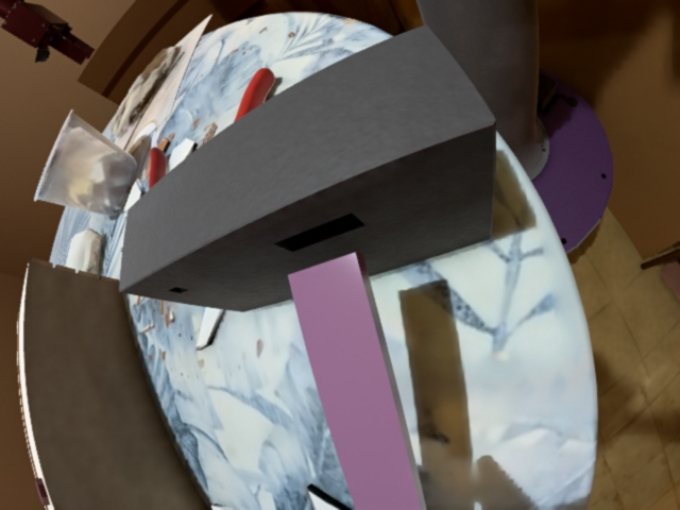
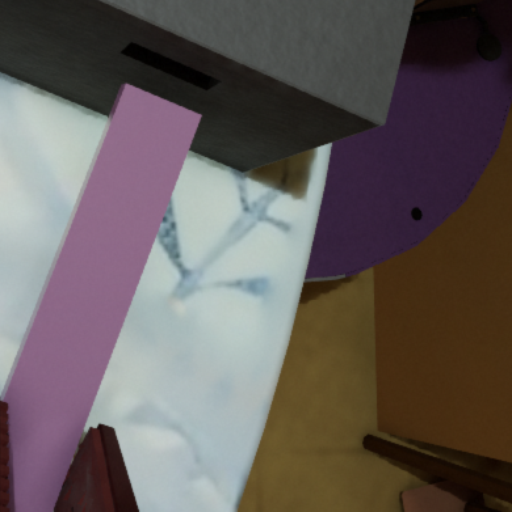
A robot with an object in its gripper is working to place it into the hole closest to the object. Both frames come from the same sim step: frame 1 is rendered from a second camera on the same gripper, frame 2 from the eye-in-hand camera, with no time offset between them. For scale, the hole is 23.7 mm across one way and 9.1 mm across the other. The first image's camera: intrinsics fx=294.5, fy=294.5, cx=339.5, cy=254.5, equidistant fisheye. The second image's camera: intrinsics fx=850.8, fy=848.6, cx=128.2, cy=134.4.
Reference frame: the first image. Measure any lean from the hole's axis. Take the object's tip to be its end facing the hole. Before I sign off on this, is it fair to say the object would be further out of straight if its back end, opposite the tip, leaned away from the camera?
Yes
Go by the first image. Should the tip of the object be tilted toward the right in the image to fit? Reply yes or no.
yes
